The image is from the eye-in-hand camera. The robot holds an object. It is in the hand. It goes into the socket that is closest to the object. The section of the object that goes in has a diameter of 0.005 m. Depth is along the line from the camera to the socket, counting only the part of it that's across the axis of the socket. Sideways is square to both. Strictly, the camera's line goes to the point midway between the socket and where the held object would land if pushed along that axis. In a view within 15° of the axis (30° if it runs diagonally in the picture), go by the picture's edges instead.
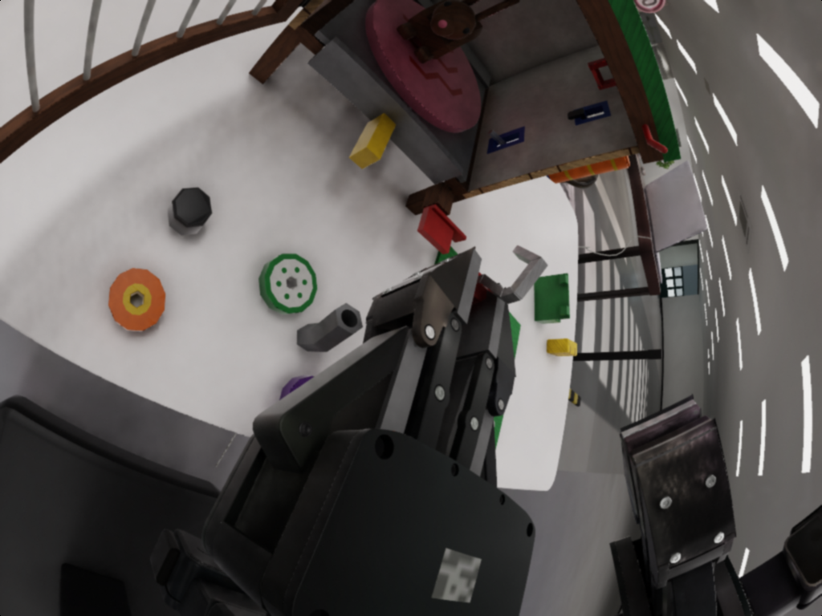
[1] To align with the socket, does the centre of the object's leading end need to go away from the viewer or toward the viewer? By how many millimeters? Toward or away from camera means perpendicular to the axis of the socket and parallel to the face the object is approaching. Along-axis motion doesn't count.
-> toward, 7 mm
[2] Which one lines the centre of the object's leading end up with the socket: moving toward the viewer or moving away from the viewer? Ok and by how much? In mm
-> toward, 7 mm
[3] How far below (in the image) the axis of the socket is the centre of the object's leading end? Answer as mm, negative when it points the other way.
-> 7
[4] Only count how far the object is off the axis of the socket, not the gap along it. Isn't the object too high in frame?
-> No
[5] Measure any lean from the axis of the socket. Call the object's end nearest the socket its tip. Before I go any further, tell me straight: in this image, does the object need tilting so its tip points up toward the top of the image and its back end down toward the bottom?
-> No
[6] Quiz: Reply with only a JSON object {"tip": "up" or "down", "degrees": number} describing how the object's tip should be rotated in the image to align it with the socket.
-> {"tip": "down", "degrees": 10}
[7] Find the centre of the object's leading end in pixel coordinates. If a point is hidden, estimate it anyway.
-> (366, 322)
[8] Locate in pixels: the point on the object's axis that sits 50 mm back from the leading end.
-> (436, 298)
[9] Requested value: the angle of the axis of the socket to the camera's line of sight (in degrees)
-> 42°
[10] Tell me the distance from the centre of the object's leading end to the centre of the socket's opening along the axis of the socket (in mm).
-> 2 mm
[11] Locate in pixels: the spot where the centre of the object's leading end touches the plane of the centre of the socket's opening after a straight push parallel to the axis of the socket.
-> (364, 324)
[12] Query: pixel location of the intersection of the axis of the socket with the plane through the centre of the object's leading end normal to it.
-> (351, 316)
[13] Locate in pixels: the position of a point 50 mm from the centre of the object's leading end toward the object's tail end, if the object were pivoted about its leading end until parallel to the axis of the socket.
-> (430, 280)
